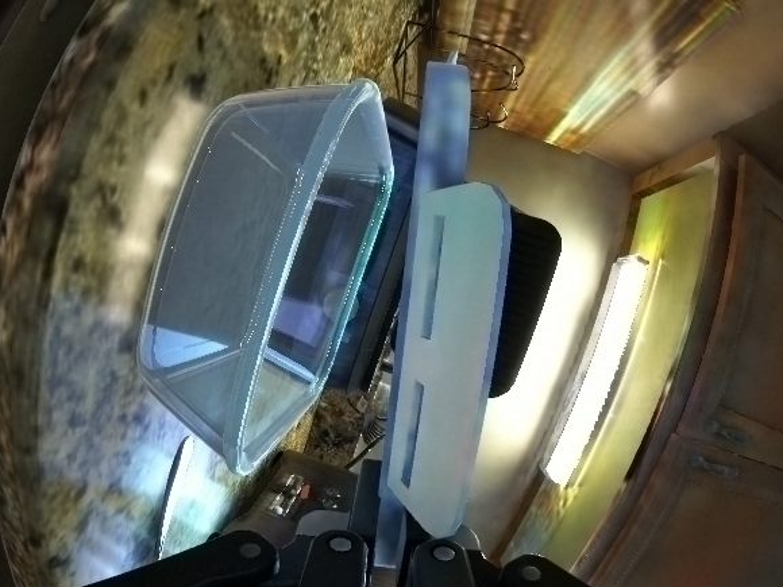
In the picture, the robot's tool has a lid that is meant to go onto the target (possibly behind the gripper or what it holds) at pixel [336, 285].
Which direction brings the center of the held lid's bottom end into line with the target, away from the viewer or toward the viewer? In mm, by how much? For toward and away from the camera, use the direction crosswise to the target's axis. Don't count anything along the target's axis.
Can't tell exactly from this view: somewhere between 10 mm away and 25 mm away. A closer look or another angle would help.
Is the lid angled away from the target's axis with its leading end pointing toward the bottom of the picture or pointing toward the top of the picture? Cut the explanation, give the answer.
Down
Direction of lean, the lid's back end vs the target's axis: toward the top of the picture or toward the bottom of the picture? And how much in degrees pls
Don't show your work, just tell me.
Up, 13°
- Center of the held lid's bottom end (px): (402, 310)
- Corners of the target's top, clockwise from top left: (374, 47), (397, 179), (324, 392), (225, 506)
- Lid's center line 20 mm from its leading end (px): (446, 315)
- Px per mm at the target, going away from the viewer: 0.4
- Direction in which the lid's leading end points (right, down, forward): [-0.99, -0.12, 0.04]
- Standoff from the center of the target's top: 35 mm
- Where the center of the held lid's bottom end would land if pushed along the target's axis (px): (329, 284)
